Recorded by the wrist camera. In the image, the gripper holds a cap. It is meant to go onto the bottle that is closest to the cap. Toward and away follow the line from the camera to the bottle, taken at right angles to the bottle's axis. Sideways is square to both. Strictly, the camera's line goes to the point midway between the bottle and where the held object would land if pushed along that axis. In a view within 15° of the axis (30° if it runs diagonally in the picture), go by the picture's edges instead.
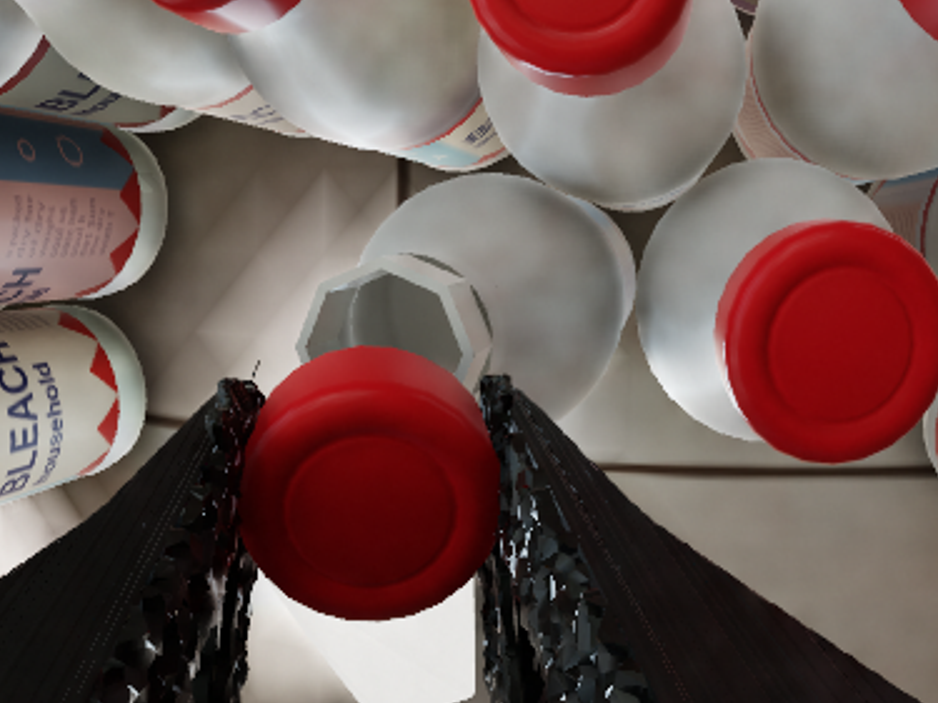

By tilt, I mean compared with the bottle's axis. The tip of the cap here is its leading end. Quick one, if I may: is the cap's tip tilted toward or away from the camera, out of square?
Away
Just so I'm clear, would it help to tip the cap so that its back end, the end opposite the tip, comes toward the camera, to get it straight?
No
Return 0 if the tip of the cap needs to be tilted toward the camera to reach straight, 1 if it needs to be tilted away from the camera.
0
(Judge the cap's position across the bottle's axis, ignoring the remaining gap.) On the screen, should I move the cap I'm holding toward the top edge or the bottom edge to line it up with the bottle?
top
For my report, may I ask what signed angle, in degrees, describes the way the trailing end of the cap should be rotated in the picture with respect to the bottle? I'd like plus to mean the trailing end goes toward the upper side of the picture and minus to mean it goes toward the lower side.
+16°
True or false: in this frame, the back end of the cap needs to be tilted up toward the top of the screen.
True
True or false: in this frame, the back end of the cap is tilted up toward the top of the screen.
False
